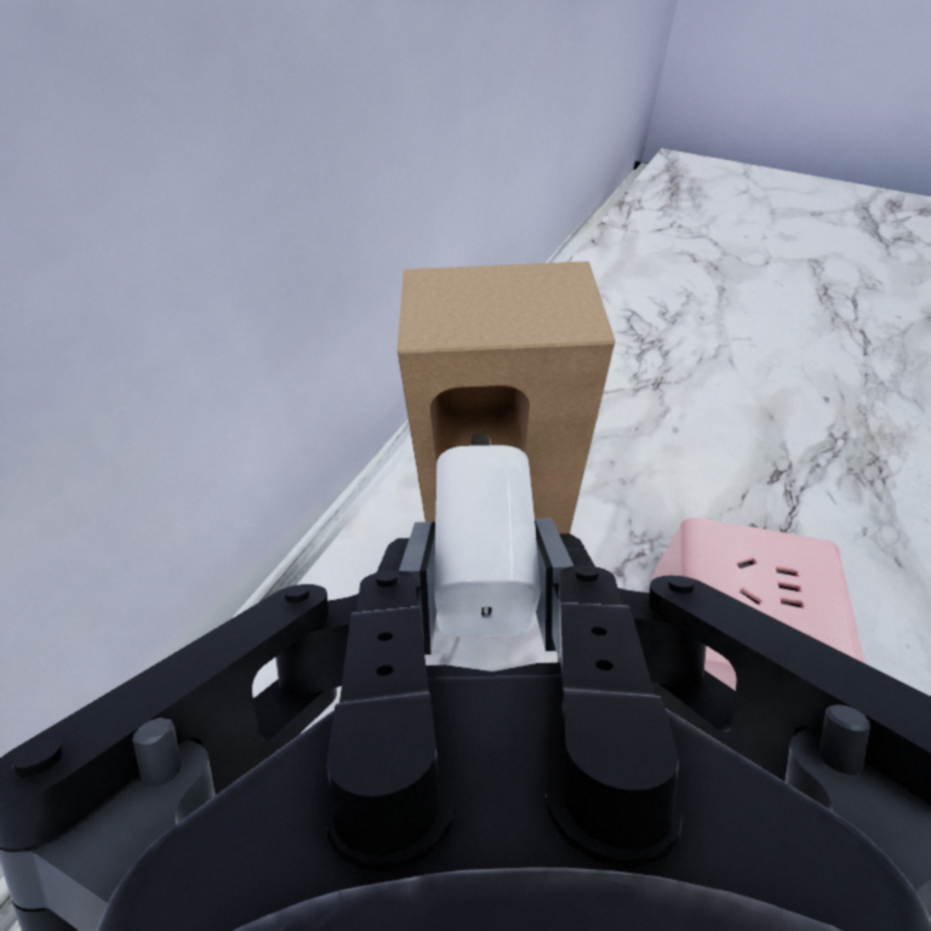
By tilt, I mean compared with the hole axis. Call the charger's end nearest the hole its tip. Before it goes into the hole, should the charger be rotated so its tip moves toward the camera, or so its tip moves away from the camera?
It should be rotated so its tip moves away from the camera.
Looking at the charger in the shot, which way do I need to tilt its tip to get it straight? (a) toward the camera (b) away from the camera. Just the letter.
b
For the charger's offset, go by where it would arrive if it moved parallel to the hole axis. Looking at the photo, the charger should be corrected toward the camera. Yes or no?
Yes
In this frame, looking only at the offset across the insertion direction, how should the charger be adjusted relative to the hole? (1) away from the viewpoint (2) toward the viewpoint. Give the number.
2
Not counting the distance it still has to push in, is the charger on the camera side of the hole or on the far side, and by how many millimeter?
On the far side, 3.1 mm.
